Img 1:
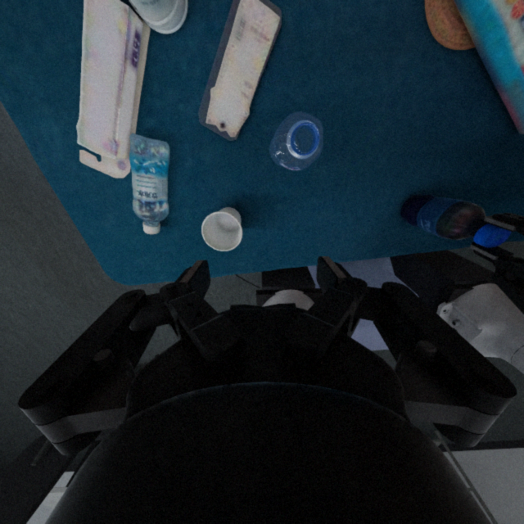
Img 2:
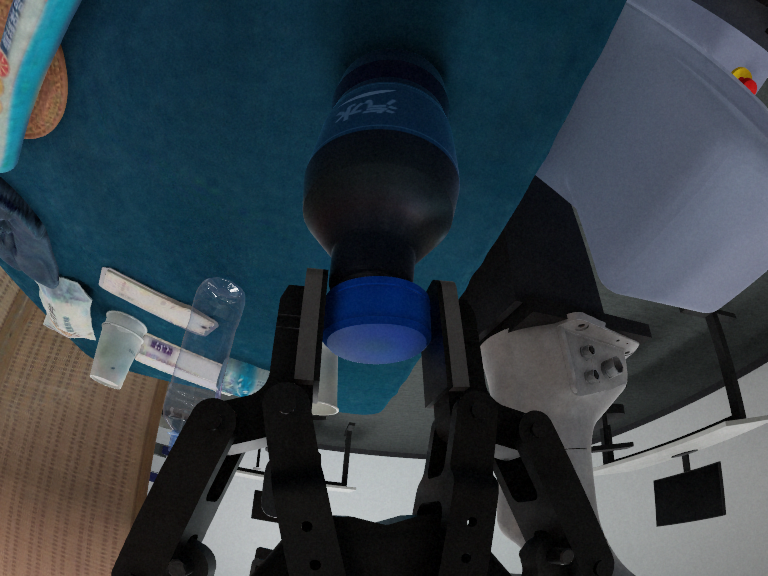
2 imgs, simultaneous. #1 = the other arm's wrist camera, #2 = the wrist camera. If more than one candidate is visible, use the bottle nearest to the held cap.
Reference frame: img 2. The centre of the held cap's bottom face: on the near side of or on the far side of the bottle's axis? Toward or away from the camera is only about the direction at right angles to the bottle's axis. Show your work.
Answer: Img 2: leading end at [377, 304], bottle at [369, 292]
Img 1: leading end at [487, 233], bottle at [486, 230]
Let g be the gap along the axis, d the offset away from img 2's camera, and s the offset to the right in img 2
s ≈ 2.7 mm
In img 2 it looks 3.6 mm out along the axis: 0.84 g + 0.54 d - 0.01 s = 3.6
In img 1 it looks 2.5 mm out along the axis: 0.79 g - 0.53 d + 0.29 s = 2.5
Solving: g = 3.3 mm, d = 1.6 mm
=> Far side
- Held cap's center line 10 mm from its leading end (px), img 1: [494, 236]
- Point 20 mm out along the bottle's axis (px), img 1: [502, 235]
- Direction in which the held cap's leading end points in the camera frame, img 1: [-0.03, -0.54, 0.84]
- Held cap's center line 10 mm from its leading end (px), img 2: [377, 331]
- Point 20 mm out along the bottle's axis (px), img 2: [364, 348]
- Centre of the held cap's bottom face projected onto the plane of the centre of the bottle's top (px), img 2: [377, 296]
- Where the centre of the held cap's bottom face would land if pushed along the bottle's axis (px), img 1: [484, 232]
